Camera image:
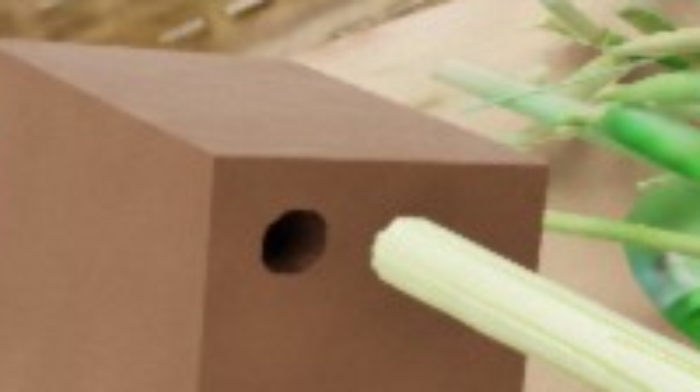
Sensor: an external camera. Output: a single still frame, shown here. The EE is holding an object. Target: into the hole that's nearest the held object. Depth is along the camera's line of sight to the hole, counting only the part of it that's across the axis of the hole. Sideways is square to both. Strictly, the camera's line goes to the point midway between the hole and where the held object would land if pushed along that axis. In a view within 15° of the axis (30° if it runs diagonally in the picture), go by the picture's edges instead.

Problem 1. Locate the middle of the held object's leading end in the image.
x=396, y=245

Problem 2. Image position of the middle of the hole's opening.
x=294, y=242

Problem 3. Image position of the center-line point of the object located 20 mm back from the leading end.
x=562, y=329

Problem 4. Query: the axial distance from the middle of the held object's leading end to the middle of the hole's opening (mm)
22 mm

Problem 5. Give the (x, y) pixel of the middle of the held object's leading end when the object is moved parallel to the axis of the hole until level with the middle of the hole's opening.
x=240, y=168

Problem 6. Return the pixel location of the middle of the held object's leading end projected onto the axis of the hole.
x=449, y=323

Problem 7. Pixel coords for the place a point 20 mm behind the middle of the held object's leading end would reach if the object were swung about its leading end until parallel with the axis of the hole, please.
x=568, y=329

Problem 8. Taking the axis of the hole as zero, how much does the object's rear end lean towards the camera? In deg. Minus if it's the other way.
1

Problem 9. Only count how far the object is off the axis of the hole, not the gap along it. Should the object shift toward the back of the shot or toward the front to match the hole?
Toward the back

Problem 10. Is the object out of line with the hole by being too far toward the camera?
Yes
